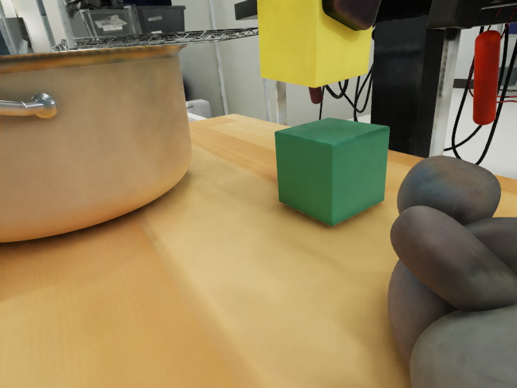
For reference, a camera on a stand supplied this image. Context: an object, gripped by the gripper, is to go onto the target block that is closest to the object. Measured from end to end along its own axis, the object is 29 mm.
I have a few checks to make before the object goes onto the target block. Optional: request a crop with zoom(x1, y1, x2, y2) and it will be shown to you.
zoom(180, 0, 380, 200)
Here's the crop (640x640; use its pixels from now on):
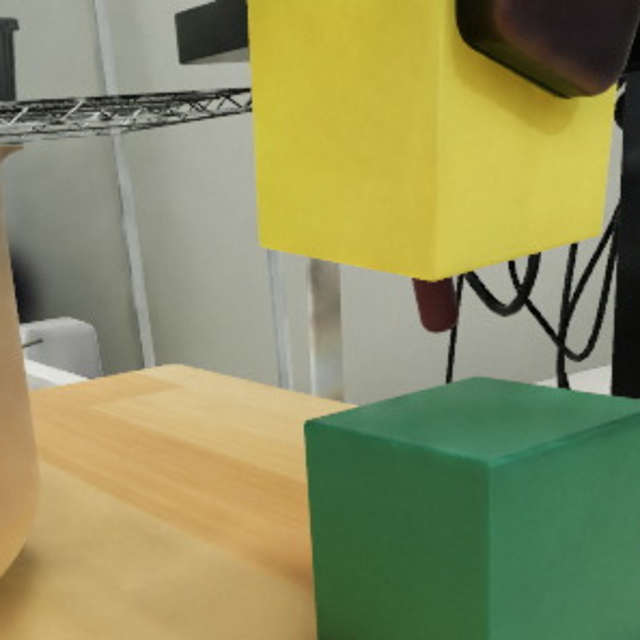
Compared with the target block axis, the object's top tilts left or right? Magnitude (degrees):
right, 3°
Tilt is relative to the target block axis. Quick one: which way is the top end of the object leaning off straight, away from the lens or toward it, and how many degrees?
Toward the lens, 6°
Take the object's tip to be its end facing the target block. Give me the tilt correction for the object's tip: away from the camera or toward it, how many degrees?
Toward the camera, 6°
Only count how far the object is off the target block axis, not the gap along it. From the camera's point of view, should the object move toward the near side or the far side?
Toward the near side.
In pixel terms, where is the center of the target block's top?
[482, 411]
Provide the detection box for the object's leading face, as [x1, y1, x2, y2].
[257, 211, 603, 283]
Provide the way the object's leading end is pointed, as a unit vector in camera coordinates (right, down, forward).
[0.05, 0.86, 0.51]
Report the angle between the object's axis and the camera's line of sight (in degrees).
79°
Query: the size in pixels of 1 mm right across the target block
9.1
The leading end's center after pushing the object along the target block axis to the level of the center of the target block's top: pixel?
[428, 387]
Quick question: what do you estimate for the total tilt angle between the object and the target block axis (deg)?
7°
